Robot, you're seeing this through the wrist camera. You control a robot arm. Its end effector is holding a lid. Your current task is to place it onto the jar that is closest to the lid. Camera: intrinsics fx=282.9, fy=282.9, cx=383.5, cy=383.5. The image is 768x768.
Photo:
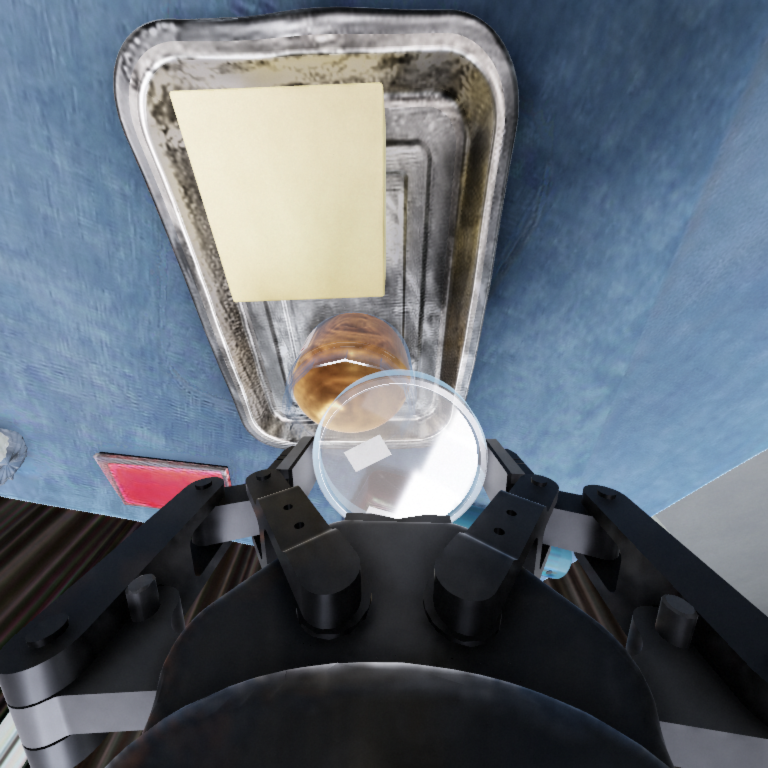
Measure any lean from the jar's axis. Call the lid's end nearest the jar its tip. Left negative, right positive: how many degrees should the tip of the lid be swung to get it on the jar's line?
-5°
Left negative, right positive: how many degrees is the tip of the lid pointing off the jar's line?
5°
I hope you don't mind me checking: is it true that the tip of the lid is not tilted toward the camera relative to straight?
Yes
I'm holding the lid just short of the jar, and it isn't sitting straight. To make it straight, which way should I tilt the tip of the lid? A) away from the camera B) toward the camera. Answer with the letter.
B
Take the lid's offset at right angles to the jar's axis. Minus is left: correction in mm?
-28.4 mm
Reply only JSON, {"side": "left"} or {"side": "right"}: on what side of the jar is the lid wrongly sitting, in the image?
{"side": "right"}
